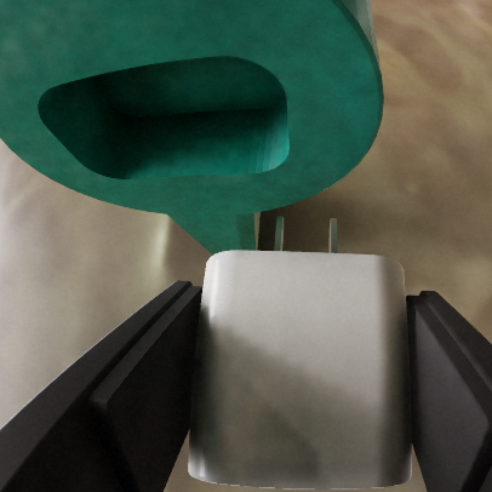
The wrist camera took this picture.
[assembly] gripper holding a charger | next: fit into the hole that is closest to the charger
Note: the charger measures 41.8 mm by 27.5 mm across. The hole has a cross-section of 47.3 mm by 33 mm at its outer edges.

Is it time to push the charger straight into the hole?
No. Tilt the charger's tail end 2° right and 8° away from the camera, pivoting on its leading end. Move the charger 33.1 mm left and 23.1 mm toward the camera. Then slide it straight in.
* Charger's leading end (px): (306, 218)
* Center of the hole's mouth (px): (160, 131)
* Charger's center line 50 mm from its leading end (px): (300, 436)
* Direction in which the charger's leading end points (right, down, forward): [0.01, -0.93, 0.37]
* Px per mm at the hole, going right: 5.1
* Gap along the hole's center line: 4.7 mm
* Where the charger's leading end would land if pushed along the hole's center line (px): (307, 201)
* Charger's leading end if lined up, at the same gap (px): (155, 151)
